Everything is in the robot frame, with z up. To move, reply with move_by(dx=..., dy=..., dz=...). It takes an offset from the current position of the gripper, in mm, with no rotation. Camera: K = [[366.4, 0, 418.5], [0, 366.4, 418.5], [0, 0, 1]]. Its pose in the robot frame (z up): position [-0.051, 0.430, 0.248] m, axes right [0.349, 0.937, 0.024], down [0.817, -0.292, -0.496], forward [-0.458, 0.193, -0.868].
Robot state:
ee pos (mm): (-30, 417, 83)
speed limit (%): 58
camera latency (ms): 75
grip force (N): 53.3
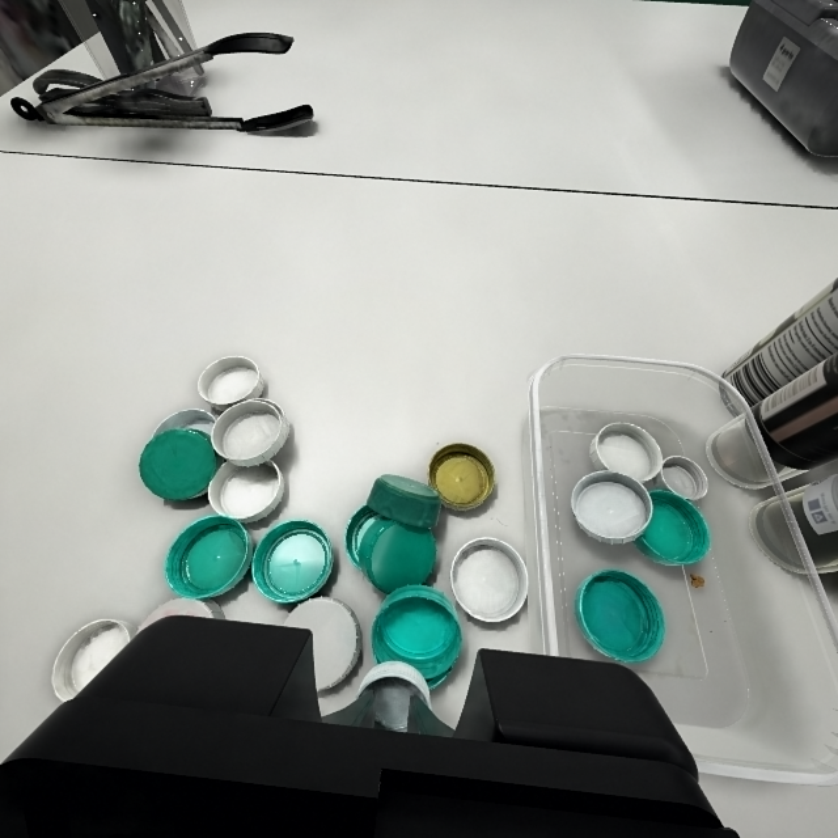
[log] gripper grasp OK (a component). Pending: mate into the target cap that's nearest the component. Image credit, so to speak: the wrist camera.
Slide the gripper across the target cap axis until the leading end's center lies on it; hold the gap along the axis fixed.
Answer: move_by(dx=1, dy=6, dz=1)
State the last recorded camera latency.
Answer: 75 ms
